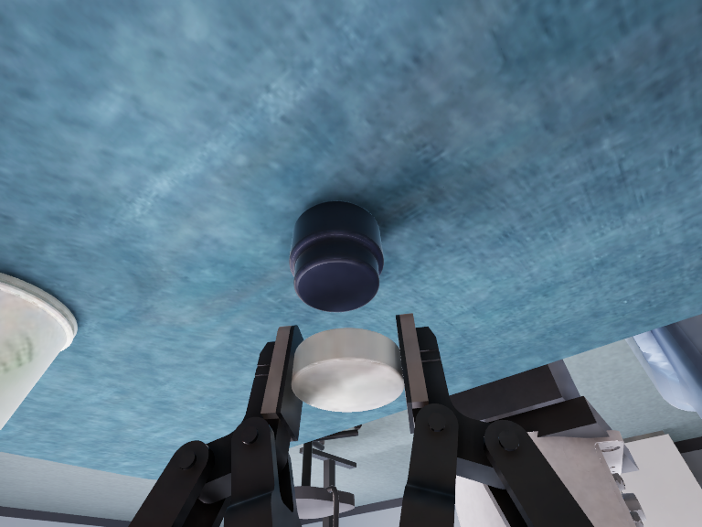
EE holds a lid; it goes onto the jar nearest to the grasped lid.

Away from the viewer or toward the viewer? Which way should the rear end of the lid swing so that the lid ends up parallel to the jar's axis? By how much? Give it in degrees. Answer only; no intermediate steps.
Away, 1°
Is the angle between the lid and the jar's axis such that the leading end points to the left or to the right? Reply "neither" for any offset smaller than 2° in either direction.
neither
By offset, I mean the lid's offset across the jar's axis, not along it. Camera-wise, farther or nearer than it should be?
Farther
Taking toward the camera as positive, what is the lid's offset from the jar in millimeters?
-12 mm
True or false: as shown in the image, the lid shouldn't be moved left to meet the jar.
False
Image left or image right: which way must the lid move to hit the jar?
Image left
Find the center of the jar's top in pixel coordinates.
(336, 288)
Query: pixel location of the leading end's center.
(347, 357)
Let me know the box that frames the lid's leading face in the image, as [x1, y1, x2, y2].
[294, 326, 401, 382]
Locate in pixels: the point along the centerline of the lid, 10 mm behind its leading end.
(348, 382)
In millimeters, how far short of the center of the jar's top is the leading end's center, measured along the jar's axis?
24 mm
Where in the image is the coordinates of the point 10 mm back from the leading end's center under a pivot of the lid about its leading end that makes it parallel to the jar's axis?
(348, 382)
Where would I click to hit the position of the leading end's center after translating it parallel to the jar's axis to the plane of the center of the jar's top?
(346, 307)
